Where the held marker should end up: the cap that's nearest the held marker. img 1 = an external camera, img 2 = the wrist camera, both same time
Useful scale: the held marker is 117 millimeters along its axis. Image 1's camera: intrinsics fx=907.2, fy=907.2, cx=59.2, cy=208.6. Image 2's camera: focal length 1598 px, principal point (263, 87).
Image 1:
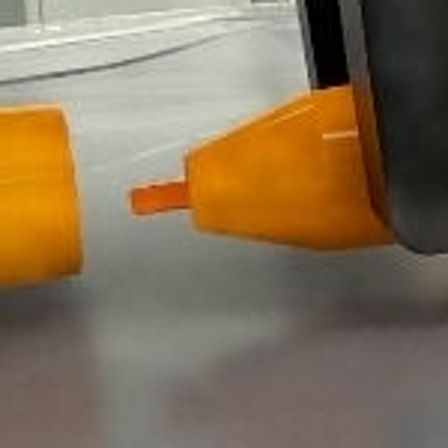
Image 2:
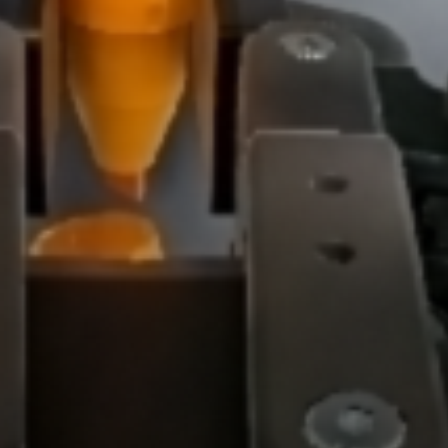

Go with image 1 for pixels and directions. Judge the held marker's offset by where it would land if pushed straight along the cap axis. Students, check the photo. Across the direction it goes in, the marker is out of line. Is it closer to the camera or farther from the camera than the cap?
Closer

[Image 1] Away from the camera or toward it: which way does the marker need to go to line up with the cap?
away

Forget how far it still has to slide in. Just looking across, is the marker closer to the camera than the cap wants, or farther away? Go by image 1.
closer

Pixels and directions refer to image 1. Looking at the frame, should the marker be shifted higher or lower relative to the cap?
Higher

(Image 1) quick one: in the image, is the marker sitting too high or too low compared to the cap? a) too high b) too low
b

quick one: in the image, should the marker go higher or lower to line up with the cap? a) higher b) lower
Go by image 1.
a

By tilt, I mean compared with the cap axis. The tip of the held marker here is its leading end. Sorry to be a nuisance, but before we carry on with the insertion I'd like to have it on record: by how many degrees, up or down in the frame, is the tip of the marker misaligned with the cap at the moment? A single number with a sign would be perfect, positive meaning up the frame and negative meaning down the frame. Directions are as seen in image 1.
-2°

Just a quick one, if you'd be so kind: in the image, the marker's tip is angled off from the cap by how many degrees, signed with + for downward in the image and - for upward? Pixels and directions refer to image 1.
+2°

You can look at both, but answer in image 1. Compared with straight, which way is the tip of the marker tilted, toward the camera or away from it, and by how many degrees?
Away from the camera, 12°

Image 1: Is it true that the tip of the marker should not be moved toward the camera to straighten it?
No
